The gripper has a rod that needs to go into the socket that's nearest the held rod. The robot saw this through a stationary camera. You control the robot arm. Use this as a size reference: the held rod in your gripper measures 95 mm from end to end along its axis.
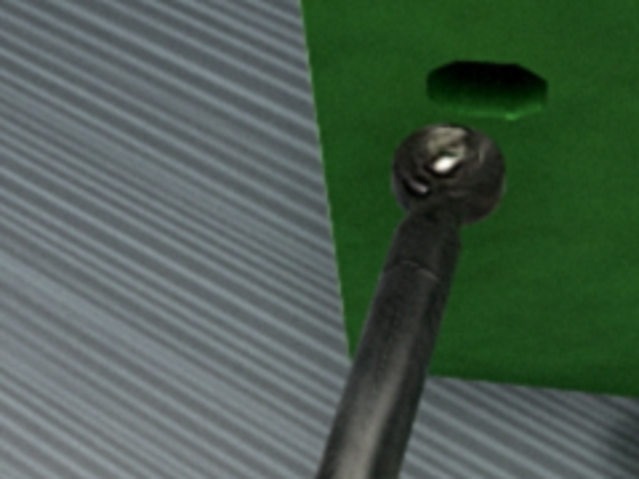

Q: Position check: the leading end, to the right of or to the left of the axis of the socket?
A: left
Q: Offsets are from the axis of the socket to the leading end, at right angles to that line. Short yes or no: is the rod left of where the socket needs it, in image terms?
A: Yes
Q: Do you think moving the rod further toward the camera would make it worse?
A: Yes
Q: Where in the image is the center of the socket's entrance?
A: (486, 90)
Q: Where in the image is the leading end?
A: (459, 136)
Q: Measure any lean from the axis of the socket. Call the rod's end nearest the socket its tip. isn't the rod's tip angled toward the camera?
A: no
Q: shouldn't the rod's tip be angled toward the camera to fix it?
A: yes
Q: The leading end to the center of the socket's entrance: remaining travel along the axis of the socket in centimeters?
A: 0.62 cm
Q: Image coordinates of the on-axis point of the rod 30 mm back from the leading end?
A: (372, 413)
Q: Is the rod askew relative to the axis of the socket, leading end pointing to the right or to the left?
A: right
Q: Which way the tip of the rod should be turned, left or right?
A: It should be turned to the left.
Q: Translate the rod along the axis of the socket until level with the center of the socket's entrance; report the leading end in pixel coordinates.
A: (467, 81)
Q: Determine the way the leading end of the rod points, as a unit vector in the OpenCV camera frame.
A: [0.29, -0.69, 0.66]
